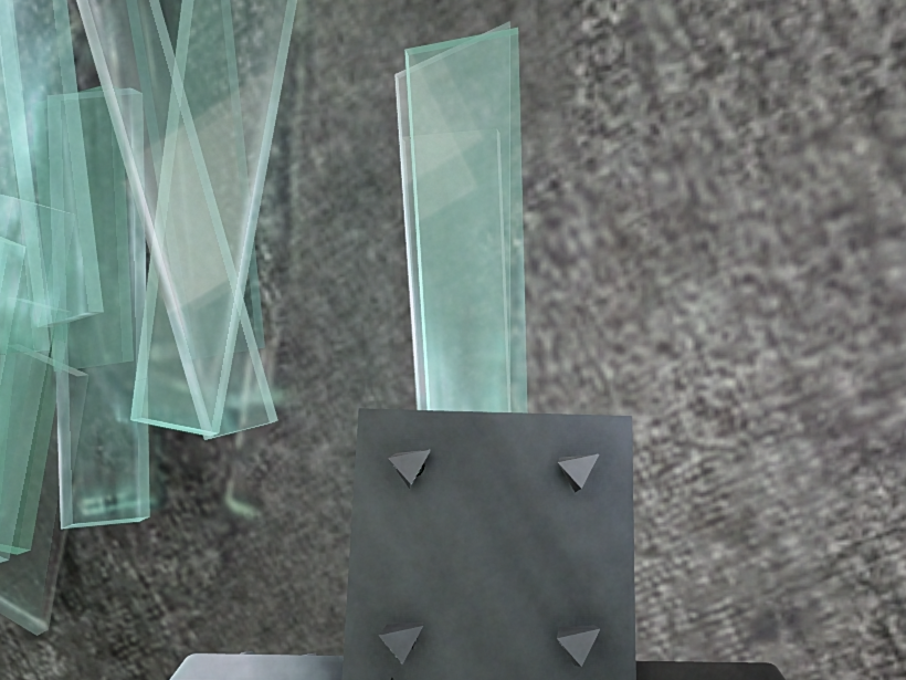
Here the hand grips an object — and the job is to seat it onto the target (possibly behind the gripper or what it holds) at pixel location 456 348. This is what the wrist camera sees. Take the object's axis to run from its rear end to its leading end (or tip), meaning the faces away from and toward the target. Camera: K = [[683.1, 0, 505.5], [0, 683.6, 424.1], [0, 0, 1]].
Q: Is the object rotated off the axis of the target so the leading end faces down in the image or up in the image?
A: Down

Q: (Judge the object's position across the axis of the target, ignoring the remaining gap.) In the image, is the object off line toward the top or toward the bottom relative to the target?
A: Toward the top

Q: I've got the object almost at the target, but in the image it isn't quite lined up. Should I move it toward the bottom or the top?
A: bottom

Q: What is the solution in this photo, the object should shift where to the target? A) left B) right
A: A

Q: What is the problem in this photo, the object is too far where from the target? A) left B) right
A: B
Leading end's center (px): [477, 329]
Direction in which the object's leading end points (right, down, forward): [0.16, -0.13, 0.98]

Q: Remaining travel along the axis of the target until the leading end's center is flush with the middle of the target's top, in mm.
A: Unclear from nearly end-on: roughly 4 to 22 mm. A side view would help.
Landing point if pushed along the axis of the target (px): [486, 327]
